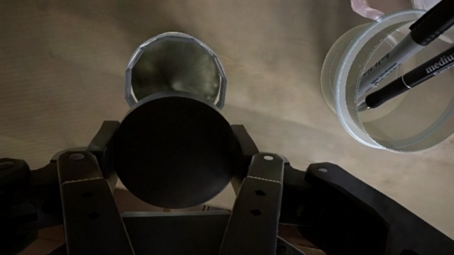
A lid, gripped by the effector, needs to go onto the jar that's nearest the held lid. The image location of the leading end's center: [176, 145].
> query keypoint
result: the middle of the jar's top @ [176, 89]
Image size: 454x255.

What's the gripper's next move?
Shift the lid 24.2 mm closer to the camera. Then guide it straight on.
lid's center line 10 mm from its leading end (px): [176, 154]
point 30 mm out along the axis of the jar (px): [175, 105]
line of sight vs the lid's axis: 22°
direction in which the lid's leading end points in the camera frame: [-0.15, -0.32, 0.93]
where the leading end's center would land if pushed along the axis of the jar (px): [176, 139]
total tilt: 1°
